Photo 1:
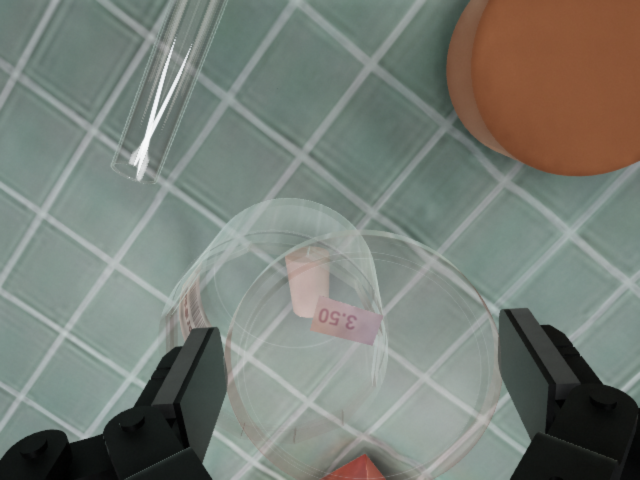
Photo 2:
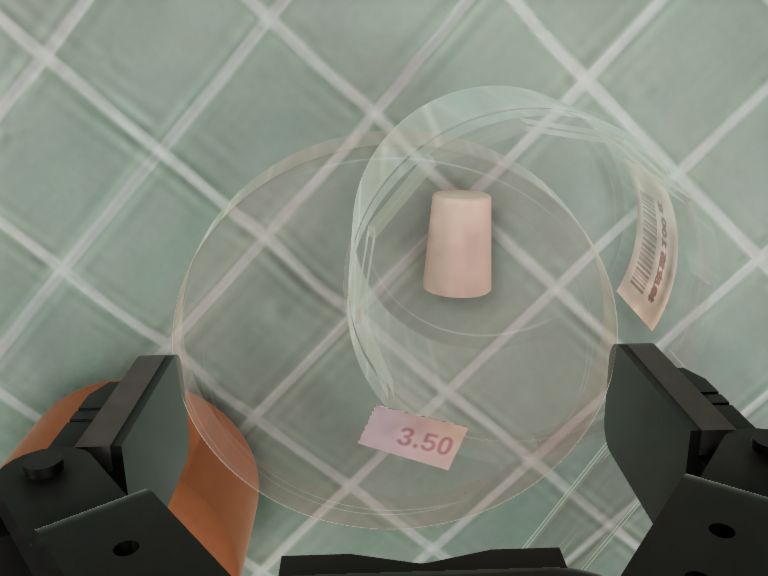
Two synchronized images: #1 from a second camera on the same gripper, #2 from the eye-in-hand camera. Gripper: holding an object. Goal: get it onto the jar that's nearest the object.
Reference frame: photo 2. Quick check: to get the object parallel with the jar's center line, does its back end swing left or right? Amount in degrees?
right, 2°
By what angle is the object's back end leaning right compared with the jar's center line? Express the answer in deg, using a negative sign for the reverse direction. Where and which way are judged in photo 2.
-2
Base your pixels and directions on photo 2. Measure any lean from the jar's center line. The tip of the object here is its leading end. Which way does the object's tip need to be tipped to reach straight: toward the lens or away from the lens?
Away from the lens, by 6°.
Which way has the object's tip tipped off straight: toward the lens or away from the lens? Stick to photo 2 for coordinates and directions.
Toward the lens, by 6°.
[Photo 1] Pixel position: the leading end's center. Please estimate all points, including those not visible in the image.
(360, 358)
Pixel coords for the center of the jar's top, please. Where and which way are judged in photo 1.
(272, 352)
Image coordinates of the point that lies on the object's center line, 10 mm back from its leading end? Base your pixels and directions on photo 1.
(360, 373)
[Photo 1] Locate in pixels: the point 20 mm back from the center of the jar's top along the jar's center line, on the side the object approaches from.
(263, 385)
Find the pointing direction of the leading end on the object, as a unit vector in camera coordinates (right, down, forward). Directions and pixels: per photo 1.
[0.06, -0.19, 0.98]
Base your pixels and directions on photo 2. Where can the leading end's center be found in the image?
(394, 336)
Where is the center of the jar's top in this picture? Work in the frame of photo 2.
(533, 305)
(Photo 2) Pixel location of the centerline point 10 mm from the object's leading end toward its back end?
(396, 363)
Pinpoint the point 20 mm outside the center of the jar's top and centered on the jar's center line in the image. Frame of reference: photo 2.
(556, 345)
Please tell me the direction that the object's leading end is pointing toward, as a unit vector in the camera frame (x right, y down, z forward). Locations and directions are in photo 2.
[-0.03, -0.45, 0.89]
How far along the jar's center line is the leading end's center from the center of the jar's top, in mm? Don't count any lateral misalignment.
10.5 mm
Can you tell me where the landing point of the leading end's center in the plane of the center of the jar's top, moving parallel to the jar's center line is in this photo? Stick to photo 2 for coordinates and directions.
(392, 316)
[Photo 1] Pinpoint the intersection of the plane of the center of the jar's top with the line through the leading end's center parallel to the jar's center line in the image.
(359, 342)
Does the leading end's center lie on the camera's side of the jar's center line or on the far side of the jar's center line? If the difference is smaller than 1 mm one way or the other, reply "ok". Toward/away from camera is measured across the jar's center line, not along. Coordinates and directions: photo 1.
camera's side
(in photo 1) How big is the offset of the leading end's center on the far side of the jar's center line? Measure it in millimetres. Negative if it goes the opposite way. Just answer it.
-7.5
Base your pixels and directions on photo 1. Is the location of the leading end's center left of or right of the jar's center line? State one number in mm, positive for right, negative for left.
28.8
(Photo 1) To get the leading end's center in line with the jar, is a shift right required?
no
